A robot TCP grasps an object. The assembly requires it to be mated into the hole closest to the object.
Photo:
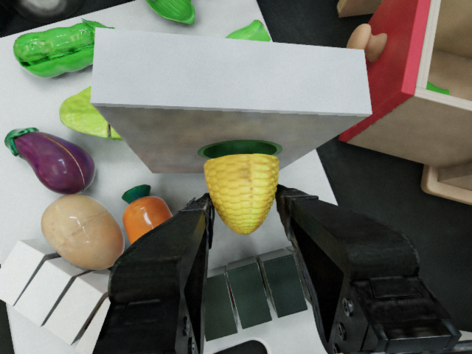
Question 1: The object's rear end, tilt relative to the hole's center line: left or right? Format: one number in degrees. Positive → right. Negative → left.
+1.1

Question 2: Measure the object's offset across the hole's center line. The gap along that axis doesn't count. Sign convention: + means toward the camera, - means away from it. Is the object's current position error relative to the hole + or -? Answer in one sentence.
The error is +.

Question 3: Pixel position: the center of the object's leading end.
[241, 162]

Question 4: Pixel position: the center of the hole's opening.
[240, 152]

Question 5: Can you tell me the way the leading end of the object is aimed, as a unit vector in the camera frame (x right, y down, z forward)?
[-0.05, -0.98, 0.17]

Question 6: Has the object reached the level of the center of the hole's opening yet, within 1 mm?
No

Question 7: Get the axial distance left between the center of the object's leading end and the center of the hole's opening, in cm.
0.7 cm

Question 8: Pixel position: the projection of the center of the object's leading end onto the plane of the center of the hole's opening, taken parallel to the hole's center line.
[240, 149]

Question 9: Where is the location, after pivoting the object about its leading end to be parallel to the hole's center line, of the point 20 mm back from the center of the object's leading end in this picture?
[242, 199]
